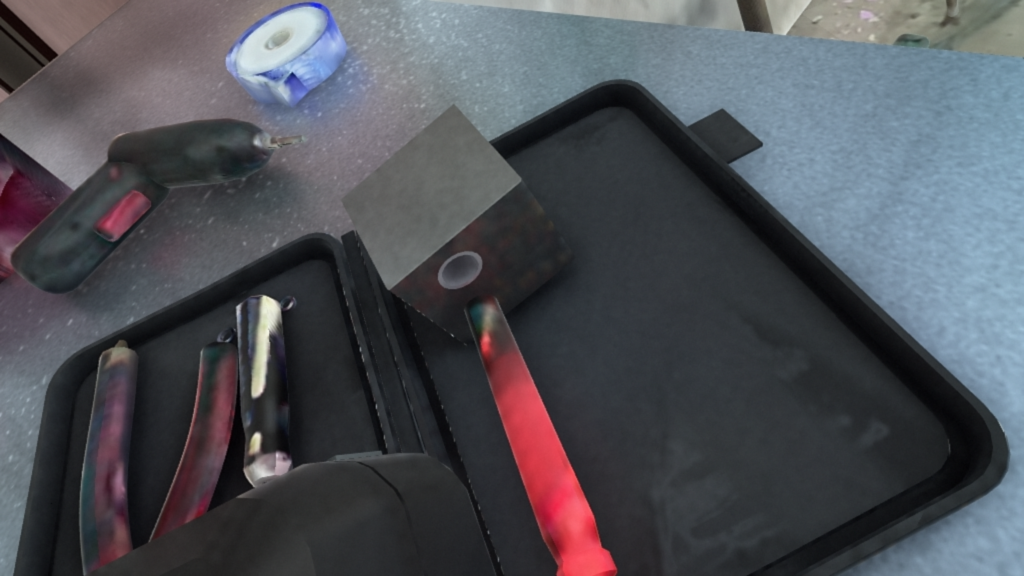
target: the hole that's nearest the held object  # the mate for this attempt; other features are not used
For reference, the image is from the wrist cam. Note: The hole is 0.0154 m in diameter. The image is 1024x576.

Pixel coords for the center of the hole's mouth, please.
[460, 270]

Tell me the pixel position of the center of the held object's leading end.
[480, 306]

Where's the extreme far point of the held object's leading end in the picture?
[486, 314]

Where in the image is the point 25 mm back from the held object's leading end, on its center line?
[502, 359]

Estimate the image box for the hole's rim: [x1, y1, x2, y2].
[442, 254, 478, 285]

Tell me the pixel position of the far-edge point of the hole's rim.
[467, 281]

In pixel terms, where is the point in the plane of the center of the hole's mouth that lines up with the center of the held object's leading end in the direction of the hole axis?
[465, 283]

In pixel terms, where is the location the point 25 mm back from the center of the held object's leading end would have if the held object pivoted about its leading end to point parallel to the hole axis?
[512, 354]

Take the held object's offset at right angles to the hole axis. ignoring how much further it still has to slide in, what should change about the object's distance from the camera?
make it closer

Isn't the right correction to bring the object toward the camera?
Yes

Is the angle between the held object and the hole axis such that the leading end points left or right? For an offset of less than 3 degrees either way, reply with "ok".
Right

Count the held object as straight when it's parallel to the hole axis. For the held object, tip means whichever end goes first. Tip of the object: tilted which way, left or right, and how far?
9° to the right
